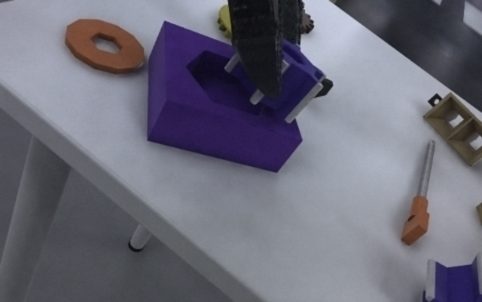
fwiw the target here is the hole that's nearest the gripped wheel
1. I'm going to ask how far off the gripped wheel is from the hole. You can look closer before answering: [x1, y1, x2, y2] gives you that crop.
[170, 10, 380, 220]
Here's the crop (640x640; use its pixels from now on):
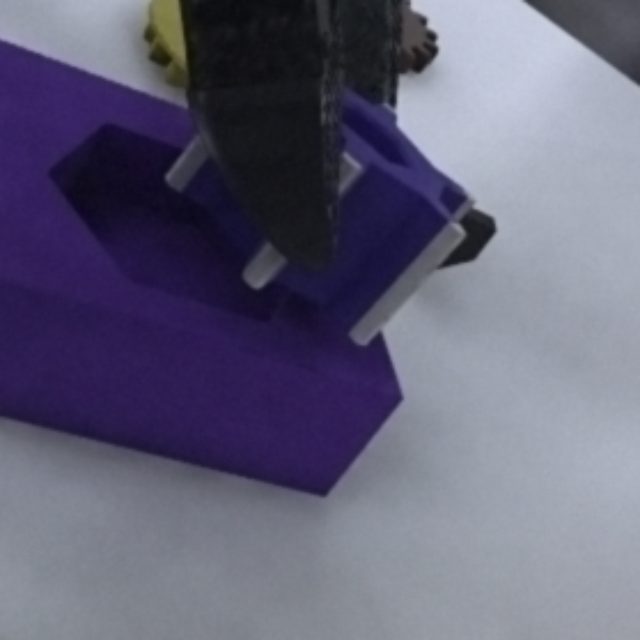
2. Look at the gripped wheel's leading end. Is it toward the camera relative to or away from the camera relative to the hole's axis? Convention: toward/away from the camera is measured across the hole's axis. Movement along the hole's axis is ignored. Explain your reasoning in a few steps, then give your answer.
Leading end at (279, 244), hole at (184, 218)
Gap along the axis ≈ 9.4 mm
Pushed straight in, it lands at (261, 271)
Its miss has a component of 3.9 px toward the camera
Scale that way ≈ 1.97 px/mm
Offset = 3.9 / 1.97 = 2.0 mm
So: toward
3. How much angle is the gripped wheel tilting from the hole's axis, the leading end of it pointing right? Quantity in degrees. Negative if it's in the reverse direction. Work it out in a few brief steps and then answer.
Leading end at (279, 244)
30 mm back along its center line: (355, 153)
If it were straight, that would be at (339, 151)
The difference has a component of 15.4 px right
At about 4.14 px/mm, that's 15.4 / 4.14 = 3.7 mm
Its rear end leans asin(3.7 / 30) = 7° that way, so its leading end points left
So: -7
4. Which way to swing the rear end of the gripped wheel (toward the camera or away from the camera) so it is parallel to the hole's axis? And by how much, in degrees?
toward, 10°
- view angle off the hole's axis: 60°
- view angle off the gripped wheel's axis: 71°
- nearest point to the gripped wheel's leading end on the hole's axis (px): (200, 190)
